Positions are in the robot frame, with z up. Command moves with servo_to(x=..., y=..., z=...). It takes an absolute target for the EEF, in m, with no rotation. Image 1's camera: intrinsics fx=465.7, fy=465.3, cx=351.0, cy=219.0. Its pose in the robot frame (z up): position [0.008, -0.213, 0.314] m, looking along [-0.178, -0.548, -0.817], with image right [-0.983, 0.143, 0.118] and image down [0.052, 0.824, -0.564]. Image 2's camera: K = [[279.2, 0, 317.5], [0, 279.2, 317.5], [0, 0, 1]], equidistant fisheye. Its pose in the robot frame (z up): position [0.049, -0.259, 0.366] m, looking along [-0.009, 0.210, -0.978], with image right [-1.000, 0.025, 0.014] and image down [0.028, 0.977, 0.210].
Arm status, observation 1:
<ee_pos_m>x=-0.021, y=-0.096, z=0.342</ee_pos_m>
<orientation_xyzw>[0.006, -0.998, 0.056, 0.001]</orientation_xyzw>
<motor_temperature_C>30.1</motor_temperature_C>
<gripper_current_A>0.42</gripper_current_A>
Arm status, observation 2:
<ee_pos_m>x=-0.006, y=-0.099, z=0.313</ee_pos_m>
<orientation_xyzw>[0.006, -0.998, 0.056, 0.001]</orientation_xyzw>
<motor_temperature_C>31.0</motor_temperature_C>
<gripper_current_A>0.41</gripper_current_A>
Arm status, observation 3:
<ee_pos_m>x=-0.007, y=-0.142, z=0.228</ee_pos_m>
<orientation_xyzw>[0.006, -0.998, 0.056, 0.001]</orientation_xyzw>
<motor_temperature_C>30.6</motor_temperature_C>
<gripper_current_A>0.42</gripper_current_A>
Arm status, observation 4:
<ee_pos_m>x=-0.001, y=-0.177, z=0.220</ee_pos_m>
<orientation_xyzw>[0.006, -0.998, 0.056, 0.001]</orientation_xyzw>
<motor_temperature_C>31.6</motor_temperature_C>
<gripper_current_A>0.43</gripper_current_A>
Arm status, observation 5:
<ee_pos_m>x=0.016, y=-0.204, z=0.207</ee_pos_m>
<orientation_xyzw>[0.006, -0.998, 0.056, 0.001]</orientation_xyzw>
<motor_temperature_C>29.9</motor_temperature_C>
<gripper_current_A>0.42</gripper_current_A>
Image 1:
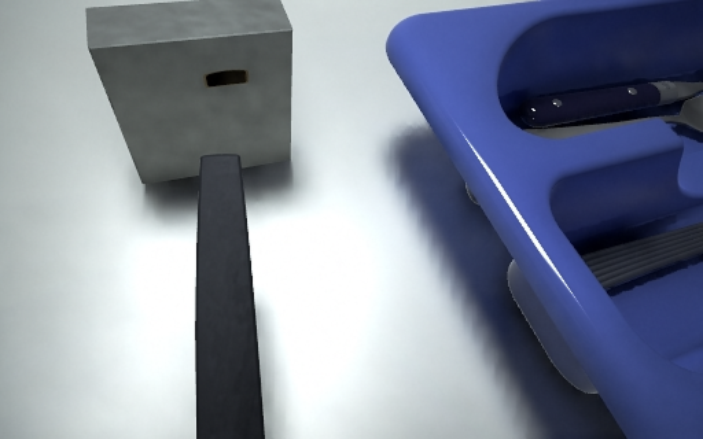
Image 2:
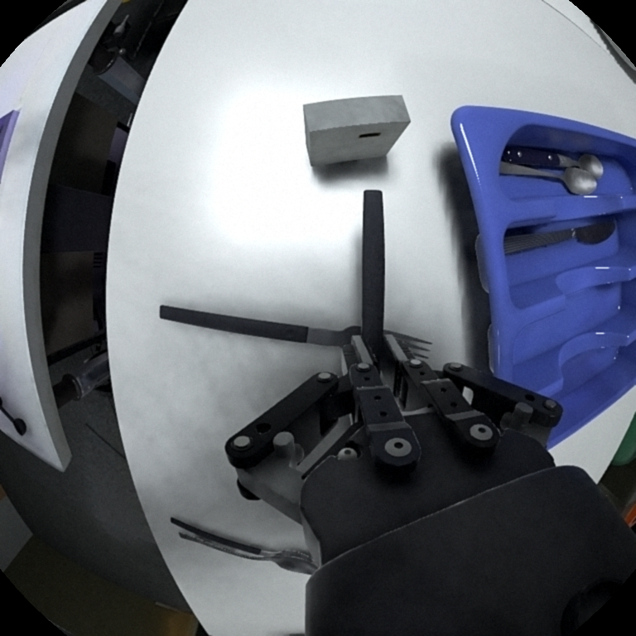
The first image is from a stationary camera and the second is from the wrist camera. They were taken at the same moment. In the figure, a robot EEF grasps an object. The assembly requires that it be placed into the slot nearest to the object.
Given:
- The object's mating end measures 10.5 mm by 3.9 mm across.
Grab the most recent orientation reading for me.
[0.006, -0.998, 0.056, 0.001]
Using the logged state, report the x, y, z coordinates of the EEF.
x=0.016, y=-0.204, z=0.207
